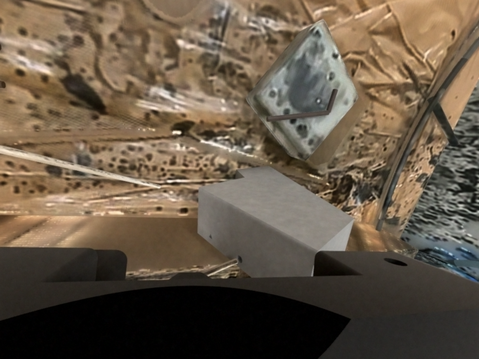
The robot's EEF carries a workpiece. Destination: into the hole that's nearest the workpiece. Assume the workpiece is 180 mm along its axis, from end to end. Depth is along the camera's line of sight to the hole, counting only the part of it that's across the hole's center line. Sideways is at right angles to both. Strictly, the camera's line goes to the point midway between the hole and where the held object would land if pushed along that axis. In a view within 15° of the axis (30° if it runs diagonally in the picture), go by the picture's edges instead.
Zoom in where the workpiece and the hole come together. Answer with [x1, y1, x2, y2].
[190, 200, 290, 300]
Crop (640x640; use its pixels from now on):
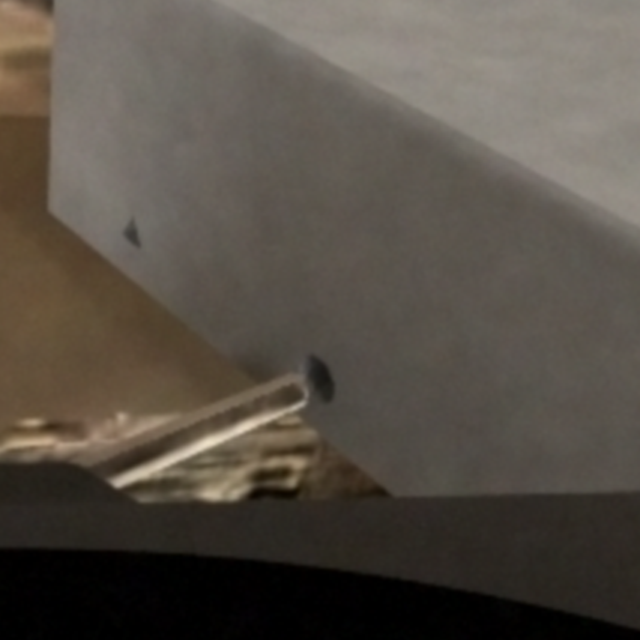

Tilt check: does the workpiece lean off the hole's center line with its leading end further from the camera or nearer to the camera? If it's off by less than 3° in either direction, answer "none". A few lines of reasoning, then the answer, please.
Leading end at (302, 386)
10 mm back along its center line: (215, 423)
If it were straight, that would be at (227, 431)
The difference has a component of 8.6 px further from the camera
At about 5.49 px/mm, that's 8.6 / 5.49 = 1.6 mm
Its tail end leans asin(1.6 / 10) = 9° that way, so its leading end points nearer to the camera
Final answer: nearer

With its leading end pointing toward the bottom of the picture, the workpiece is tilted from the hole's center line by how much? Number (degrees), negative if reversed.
+7

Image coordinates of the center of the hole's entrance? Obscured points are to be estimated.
(316, 379)

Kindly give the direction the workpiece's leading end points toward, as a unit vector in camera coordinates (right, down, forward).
[0.84, -0.14, 0.53]

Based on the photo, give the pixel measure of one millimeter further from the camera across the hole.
5.7

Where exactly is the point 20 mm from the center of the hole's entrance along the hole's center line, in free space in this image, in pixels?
(159, 473)

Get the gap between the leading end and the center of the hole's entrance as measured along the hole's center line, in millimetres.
1.6 mm

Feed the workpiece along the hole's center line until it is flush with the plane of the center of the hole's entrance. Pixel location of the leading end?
(314, 380)
